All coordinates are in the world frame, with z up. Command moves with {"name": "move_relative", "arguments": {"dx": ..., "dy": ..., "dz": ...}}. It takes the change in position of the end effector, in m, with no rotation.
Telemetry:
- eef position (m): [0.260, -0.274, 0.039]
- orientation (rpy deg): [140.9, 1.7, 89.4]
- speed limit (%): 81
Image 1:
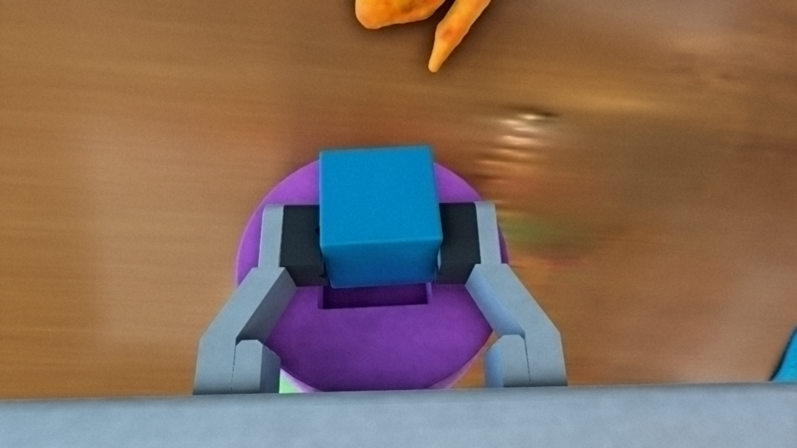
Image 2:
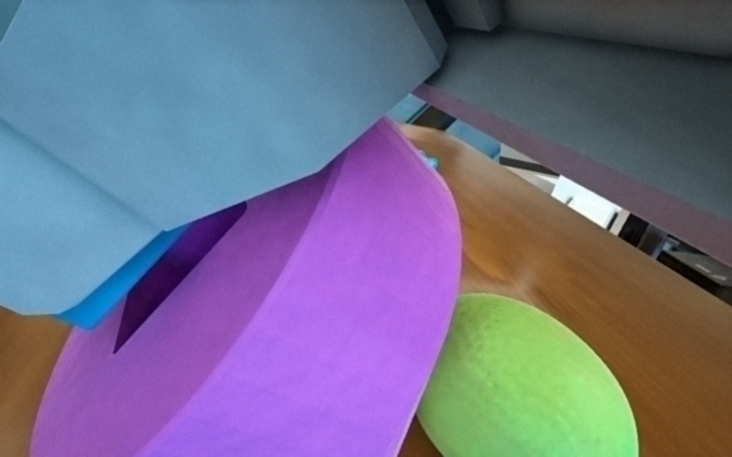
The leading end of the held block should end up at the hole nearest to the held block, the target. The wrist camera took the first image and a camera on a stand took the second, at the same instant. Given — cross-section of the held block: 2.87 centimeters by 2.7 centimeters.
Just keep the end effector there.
{"name": "move_relative", "arguments": {"dx": 0.000, "dy": 0.000, "dz": 0.000}}
